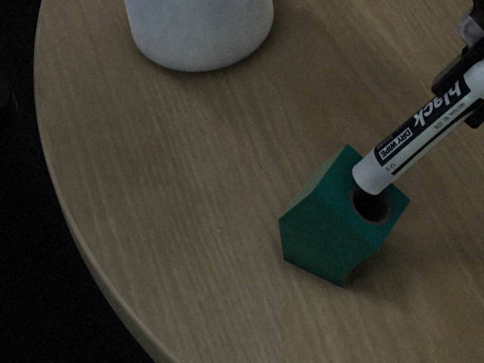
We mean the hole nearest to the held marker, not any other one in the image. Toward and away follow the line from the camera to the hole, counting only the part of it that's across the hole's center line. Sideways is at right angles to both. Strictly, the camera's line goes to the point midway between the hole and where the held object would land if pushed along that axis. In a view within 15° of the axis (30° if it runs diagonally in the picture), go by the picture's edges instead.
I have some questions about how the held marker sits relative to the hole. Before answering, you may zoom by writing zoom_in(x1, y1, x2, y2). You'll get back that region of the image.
zoom_in(300, 110, 460, 270)
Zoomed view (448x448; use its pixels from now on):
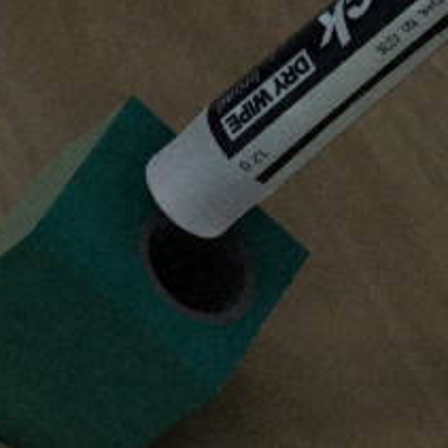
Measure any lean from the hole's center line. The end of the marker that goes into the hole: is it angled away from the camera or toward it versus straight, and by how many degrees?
Toward the camera, 17.2°
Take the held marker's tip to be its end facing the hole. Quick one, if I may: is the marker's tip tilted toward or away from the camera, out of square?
Toward
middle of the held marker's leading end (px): [184, 197]
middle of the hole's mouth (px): [196, 263]
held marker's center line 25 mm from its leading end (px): [275, 119]
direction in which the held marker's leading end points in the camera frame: [-0.58, 0.55, 0.60]
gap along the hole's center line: 0.0048 m
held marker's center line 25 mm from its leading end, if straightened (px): [257, 141]
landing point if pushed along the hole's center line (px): [170, 207]
